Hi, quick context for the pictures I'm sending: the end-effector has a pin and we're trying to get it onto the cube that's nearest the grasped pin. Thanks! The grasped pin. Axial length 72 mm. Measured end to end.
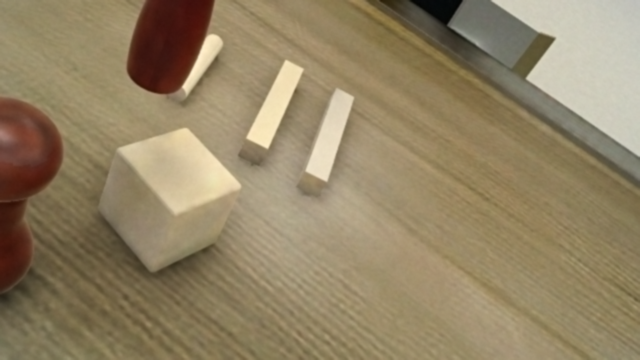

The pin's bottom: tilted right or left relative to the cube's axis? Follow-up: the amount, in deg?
left, 1.1°

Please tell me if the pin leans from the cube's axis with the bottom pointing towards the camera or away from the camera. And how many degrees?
away, 1.9°

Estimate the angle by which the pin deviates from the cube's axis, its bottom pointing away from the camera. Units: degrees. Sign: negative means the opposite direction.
1.9

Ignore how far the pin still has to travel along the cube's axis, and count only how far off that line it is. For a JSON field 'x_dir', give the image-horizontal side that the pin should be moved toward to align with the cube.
right

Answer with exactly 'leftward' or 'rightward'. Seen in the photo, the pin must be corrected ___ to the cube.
rightward

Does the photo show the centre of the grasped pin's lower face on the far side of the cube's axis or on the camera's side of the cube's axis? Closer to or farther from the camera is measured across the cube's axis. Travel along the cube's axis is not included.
far side

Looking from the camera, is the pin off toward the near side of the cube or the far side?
Far side
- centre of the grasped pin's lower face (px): (154, 75)
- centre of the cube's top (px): (181, 166)
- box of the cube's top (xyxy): [115, 125, 244, 214]
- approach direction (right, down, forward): [-0.41, 0.68, 0.61]
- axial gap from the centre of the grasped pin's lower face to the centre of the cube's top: 24.1 mm
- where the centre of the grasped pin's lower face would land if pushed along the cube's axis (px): (134, 135)
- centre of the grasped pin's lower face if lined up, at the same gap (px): (205, 109)
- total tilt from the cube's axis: 2.2°
